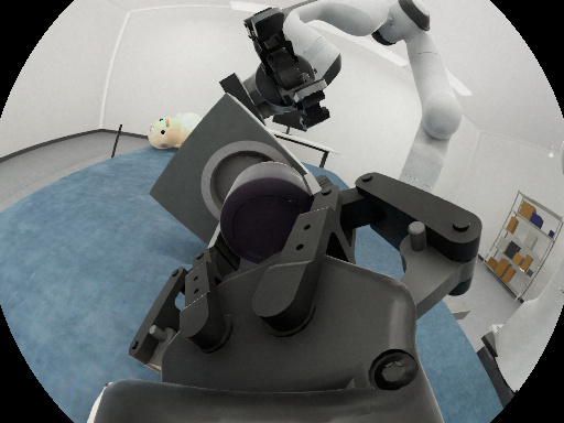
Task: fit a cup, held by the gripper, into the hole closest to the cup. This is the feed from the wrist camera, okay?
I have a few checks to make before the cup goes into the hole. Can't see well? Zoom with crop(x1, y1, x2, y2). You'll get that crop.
crop(150, 100, 360, 310)
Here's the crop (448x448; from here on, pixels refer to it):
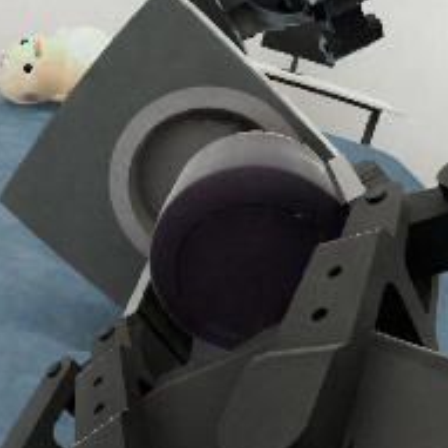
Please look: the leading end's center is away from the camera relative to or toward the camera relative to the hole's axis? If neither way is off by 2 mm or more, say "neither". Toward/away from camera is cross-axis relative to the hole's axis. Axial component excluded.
neither
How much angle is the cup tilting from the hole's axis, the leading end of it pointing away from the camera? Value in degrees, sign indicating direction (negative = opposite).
-0.3
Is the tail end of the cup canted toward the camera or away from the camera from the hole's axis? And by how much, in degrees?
Away, 0.3°
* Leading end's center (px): (257, 213)
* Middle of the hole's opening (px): (208, 190)
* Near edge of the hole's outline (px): (224, 107)
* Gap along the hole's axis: 9 mm
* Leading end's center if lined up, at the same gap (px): (205, 199)
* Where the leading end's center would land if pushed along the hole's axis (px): (258, 203)
